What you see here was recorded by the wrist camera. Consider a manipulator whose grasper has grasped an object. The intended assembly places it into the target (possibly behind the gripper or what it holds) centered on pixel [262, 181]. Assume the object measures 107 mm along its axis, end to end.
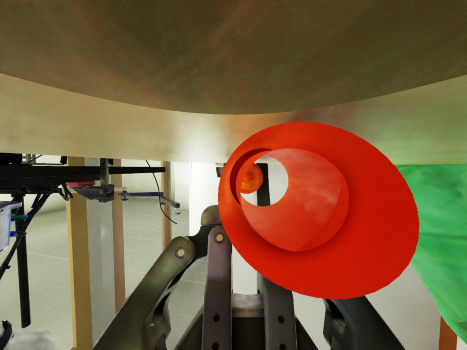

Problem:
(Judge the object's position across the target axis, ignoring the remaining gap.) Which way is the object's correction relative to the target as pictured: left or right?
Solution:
Right

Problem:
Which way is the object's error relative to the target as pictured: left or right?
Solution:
Left

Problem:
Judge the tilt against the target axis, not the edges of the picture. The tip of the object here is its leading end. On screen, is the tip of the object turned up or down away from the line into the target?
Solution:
up
